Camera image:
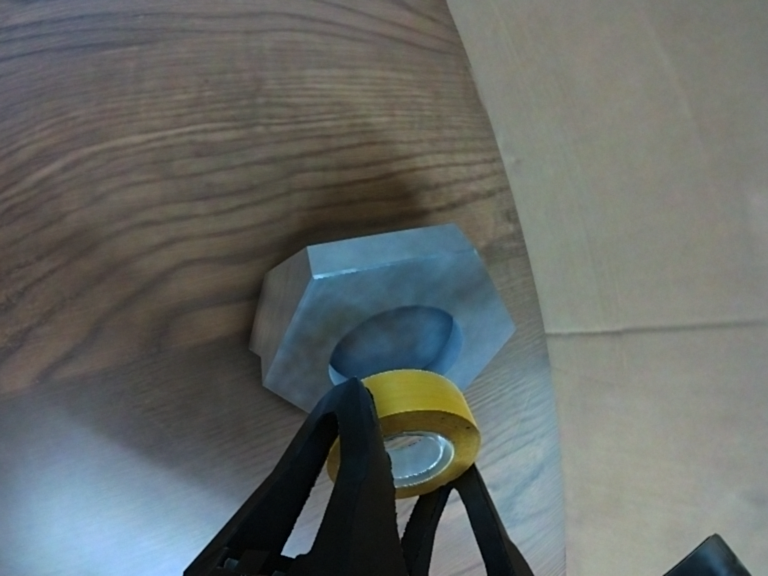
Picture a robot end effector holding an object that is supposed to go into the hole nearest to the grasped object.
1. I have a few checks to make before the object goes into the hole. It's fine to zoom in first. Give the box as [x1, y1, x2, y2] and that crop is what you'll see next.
[210, 230, 530, 550]
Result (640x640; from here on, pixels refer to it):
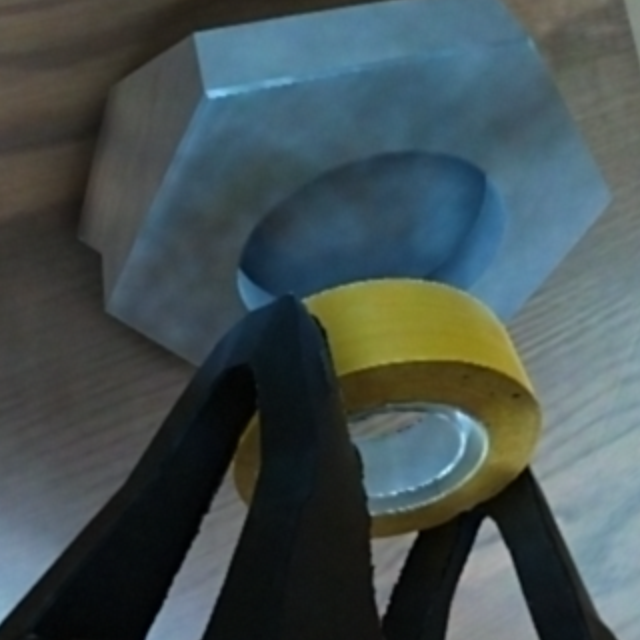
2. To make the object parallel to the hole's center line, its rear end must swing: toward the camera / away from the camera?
away
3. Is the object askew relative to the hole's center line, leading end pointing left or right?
right
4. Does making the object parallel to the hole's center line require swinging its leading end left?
yes
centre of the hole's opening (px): [376, 258]
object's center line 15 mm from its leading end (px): [387, 446]
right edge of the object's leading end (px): [509, 339]
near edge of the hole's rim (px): [345, 162]
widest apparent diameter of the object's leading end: 286 px
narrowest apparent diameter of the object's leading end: 182 px
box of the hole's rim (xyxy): [238, 150, 505, 342]
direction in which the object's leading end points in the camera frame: [-0.16, -0.49, 0.86]
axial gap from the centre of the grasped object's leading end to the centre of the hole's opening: 30 mm
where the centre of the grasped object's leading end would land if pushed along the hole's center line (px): [332, 269]
